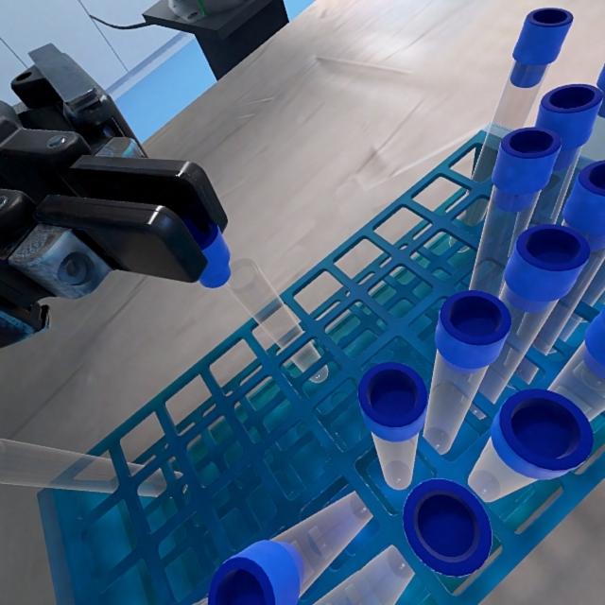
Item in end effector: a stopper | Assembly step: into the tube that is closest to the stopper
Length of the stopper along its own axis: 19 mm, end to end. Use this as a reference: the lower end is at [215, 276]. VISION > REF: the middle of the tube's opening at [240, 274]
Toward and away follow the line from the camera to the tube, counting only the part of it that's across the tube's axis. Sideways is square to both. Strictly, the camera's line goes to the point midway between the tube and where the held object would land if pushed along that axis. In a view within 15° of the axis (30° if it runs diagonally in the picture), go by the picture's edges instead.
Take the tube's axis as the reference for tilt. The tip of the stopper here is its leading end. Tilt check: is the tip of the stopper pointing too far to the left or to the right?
left
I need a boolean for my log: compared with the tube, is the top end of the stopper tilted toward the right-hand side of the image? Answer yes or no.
yes
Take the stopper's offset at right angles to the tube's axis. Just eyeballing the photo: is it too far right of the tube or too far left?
It's too far left.
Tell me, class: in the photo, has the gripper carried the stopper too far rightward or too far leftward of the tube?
It has carried it too far leftward.
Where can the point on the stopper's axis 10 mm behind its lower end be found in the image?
[204, 255]
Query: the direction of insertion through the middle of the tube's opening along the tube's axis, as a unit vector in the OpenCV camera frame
[0.29, 0.47, 0.83]
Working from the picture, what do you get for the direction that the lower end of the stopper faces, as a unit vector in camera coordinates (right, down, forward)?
[0.09, 0.51, 0.85]
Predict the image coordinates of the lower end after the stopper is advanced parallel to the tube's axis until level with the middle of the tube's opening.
[218, 279]
